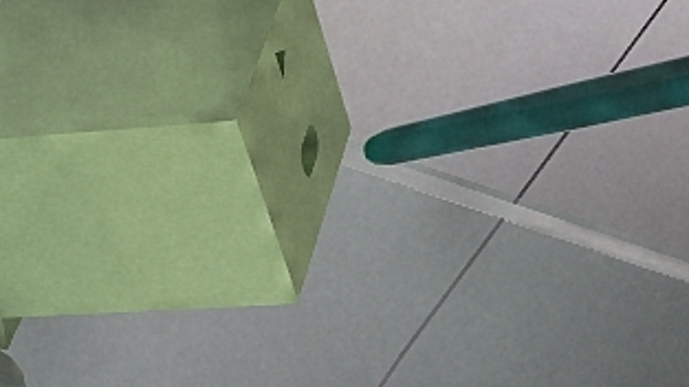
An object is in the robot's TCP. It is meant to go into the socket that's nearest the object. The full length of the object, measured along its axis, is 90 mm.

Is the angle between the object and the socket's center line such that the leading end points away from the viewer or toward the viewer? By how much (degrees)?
toward, 2°

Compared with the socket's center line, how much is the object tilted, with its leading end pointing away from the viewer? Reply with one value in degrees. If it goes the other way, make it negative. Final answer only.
-2

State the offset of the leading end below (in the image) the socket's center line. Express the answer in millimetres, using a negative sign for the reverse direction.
0.7

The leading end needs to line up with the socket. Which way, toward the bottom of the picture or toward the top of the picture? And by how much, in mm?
up, 0.7 mm

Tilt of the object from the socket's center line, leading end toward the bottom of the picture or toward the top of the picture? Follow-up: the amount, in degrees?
down, 8°
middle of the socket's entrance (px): (309, 150)
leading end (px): (366, 152)
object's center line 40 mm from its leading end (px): (673, 83)
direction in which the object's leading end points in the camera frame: [-0.94, 0.20, 0.27]
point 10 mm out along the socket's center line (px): (384, 145)
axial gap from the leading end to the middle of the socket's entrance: 7.1 mm
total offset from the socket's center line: 1.8 mm
